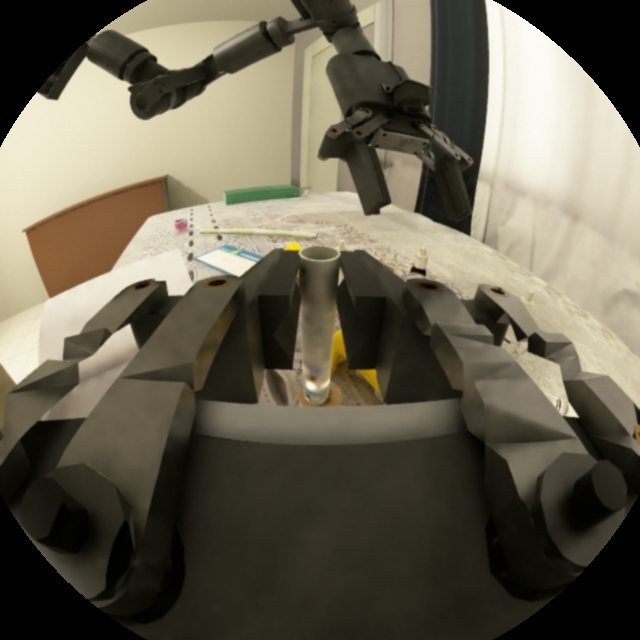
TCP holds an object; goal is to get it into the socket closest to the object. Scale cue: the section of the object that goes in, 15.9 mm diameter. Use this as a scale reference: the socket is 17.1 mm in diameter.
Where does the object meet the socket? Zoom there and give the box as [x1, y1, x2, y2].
[260, 320, 380, 440]
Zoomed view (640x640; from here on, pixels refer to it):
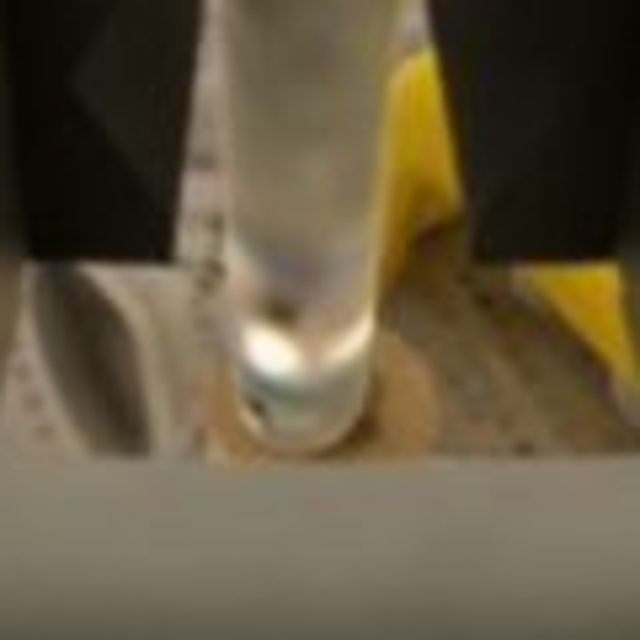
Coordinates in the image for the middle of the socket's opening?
[322, 400]
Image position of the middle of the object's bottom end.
[298, 412]
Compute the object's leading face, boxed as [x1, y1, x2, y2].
[245, 370, 352, 457]
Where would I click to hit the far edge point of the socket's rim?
[325, 347]
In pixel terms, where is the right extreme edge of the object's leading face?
[352, 415]
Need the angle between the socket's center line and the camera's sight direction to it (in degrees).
36°
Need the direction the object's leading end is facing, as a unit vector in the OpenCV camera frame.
[-0.03, 0.79, 0.61]
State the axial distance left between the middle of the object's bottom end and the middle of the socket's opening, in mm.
2 mm
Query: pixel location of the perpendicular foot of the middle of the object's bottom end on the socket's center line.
[323, 391]
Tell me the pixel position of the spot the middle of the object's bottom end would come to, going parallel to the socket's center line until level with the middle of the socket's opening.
[298, 422]
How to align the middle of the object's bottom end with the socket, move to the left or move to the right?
right
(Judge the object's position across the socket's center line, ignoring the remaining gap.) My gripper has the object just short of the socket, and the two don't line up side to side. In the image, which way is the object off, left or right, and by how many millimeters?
Left, 3 mm
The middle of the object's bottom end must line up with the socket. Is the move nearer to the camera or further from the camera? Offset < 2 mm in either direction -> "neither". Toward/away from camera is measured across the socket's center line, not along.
further
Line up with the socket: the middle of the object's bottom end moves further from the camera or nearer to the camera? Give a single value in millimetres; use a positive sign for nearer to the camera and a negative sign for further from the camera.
-4
